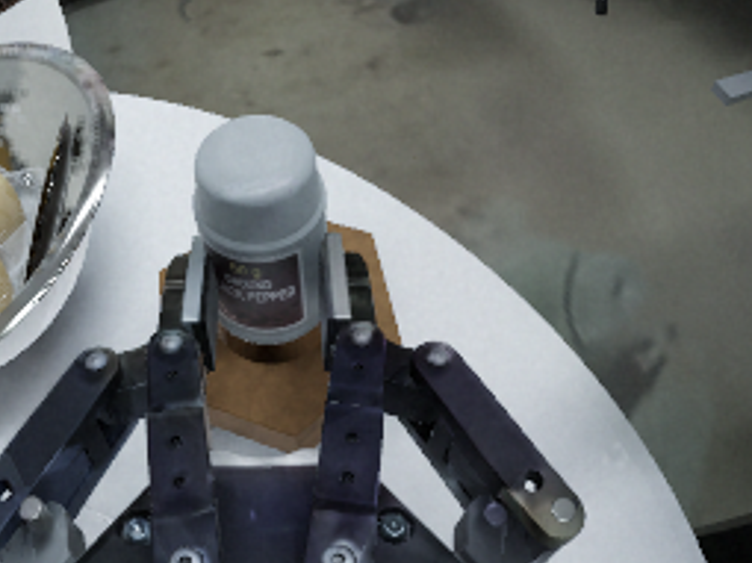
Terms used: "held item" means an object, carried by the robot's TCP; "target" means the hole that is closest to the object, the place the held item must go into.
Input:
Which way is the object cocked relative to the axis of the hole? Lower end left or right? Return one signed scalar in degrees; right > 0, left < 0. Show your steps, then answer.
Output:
Lower end at [270, 288]
50 mm back along its center line: [260, 198]
If it were straight, that would be at [249, 202]
The difference has a component of 11.5 px right
At about 3.59 px/mm, that's 11.5 / 3.59 = 3.2 mm
Its upper end leans asin(3.2 / 50) = 4° that way, so its lower end points left
Answer: -4
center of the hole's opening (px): [273, 307]
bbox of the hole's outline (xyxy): [214, 255, 334, 364]
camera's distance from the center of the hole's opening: 21.4 cm
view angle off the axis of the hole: 27 deg
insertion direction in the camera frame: [0.10, 0.51, 0.85]
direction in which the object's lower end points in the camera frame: [0.04, 0.54, 0.84]
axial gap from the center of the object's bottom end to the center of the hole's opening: 14.7 mm
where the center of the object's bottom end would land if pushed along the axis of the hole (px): [275, 306]
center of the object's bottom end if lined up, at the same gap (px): [268, 288]
